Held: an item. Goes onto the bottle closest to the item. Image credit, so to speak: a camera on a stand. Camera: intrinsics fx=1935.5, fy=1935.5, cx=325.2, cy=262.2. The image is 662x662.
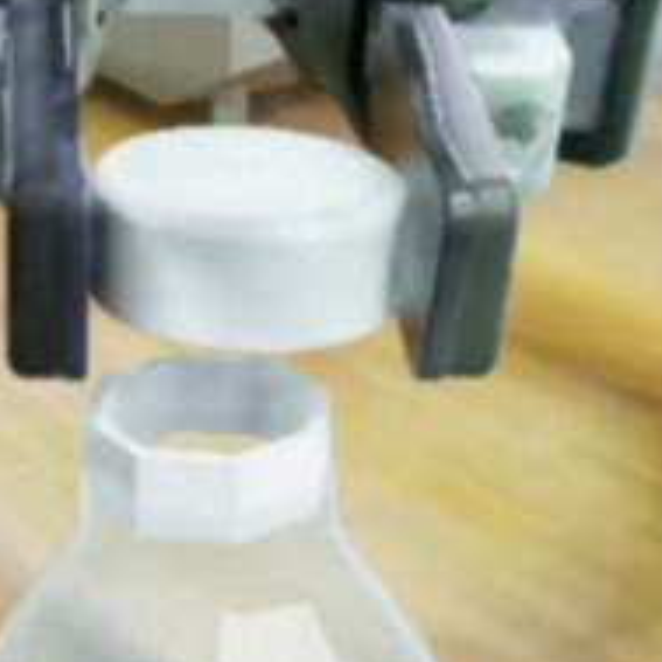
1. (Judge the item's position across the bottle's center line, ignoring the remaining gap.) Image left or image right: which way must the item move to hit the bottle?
Image left
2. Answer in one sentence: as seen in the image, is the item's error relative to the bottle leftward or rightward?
Its error is rightward.
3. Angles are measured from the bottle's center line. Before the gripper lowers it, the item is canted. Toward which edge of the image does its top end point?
Right
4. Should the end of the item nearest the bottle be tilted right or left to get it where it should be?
right
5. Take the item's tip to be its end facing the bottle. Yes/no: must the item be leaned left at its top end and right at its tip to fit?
yes
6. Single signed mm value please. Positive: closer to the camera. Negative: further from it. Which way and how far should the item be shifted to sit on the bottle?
2.7
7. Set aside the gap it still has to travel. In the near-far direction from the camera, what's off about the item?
It's too far from the camera.
